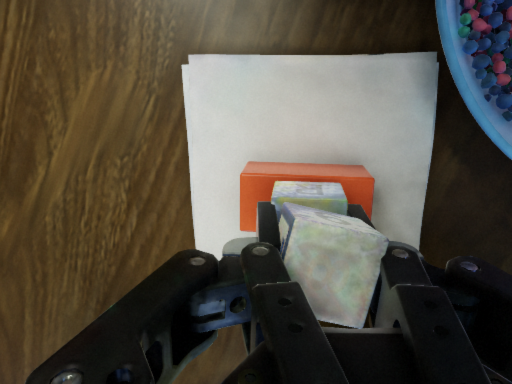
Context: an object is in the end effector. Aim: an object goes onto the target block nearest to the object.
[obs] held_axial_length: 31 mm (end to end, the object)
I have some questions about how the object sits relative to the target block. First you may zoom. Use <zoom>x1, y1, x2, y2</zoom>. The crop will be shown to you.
<zoom>200, 140, 370, 310</zoom>
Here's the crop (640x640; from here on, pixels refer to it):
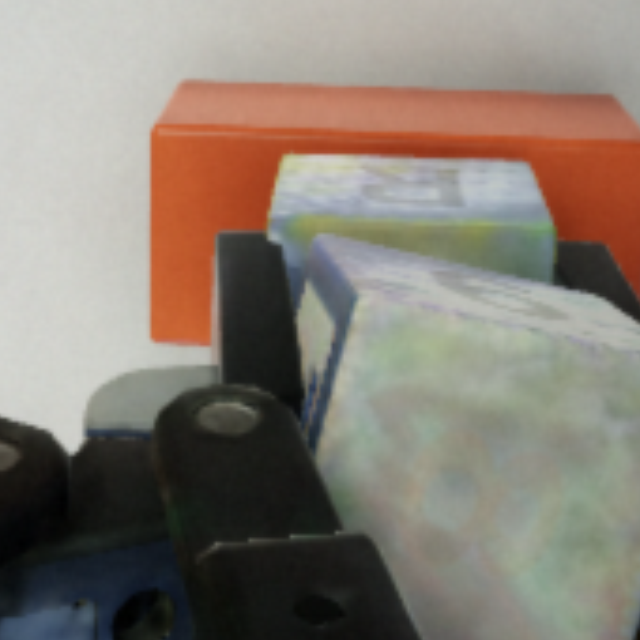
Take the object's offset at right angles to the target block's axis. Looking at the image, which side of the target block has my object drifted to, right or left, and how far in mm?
Right, 1.0 mm
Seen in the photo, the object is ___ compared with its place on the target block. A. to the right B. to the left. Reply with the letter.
A
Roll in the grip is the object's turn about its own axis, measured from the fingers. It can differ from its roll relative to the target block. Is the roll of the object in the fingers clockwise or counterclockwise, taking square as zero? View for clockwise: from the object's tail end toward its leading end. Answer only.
Clockwise
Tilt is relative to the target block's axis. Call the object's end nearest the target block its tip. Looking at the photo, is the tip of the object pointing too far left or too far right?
It's pointing too far left.
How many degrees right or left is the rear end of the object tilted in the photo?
8.3° right.
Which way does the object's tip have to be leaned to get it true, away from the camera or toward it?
Toward
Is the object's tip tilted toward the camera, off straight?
No.
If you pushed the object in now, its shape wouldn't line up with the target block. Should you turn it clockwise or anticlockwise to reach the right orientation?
Turn it anticlockwise.
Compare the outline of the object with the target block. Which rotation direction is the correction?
Counterclockwise
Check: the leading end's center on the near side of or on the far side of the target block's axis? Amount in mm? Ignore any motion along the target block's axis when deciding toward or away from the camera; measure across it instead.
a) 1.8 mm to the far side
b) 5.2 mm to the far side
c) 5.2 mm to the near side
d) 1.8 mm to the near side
a
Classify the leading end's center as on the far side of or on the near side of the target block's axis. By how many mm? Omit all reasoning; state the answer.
1.8 mm to the far side
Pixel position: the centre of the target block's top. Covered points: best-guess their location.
(406, 357)
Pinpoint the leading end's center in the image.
(420, 406)
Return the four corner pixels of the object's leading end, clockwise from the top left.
(314, 225), (605, 296), (523, 579), (237, 514)
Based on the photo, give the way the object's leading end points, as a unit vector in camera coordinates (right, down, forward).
[-0.04, -0.14, 0.99]
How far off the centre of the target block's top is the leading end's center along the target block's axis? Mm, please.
9.2 mm
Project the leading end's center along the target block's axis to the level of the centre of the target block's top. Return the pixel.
(417, 372)
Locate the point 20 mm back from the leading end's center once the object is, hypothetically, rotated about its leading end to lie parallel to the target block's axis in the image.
(429, 493)
